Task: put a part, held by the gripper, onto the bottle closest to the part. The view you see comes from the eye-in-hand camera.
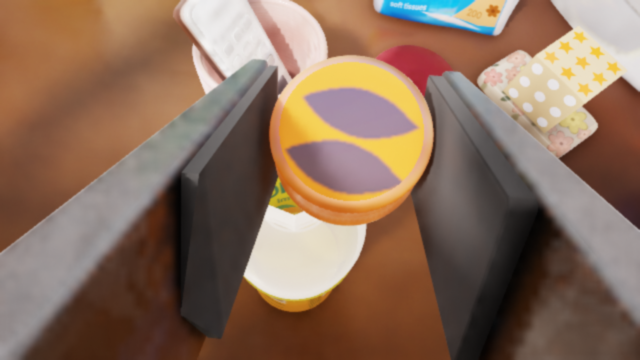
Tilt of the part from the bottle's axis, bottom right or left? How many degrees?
4 deg right

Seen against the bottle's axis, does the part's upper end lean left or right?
left

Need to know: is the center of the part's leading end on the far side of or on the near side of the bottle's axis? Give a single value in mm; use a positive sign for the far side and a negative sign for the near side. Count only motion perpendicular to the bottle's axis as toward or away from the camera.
-4.1

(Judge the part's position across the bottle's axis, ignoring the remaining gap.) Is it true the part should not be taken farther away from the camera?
No

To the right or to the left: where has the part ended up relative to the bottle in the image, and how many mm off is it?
To the right, 13.4 mm

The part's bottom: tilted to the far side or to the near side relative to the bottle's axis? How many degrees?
10 deg to the far side

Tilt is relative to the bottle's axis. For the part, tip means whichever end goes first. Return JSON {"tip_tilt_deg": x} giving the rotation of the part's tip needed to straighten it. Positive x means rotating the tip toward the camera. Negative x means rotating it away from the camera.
{"tip_tilt_deg": 10}
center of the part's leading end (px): (347, 154)
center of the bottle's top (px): (294, 176)
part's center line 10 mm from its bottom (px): (348, 143)
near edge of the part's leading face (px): (339, 225)
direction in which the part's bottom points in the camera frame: [0.03, 0.17, 0.98]
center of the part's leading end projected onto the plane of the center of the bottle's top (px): (334, 194)
